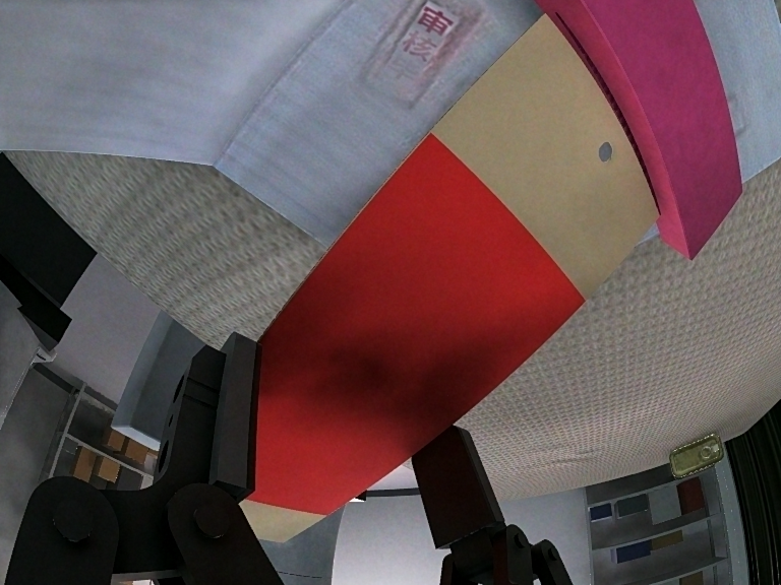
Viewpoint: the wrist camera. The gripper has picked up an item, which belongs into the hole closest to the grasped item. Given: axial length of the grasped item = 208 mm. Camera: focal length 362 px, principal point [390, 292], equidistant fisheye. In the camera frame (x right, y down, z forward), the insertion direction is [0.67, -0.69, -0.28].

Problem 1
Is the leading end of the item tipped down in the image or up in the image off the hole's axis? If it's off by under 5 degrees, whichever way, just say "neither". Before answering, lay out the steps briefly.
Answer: Leading end at [623, 131]
50 mm back along its center line: [491, 276]
If it were straight, that would be at [487, 273]
The difference has a component of 4.8 px down in the image
At about 4.24 px/mm, that's 4.8 / 4.24 = 1.1 mm
Its back end leans asin(1.1 / 50) = 1° that way, so its leading end points up in the image
Answer: neither

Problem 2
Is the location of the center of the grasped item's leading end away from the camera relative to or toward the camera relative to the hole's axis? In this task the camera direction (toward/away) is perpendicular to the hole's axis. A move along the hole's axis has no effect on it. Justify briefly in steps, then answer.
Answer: Leading end at [623, 131], hole at [627, 130]
Gap along the axis ≈ 2.7 mm
Pushed straight in, it lands at [629, 124]
Its miss has a component of 5.4 px toward the camera
Scale that way ≈ 1.75 px/mm
Offset = 5.4 / 1.75 = 3.1 mm
Answer: Toward

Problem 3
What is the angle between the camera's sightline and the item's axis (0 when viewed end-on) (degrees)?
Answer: 62 degrees

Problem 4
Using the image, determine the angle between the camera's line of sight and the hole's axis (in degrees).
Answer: 62 degrees

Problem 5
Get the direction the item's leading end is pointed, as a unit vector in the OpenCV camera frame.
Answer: [0.65, -0.71, -0.28]

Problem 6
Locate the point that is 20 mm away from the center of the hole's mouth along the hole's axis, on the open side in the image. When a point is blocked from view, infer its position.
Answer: [581, 181]

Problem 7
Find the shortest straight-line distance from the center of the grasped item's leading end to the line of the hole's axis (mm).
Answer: 3.2 mm
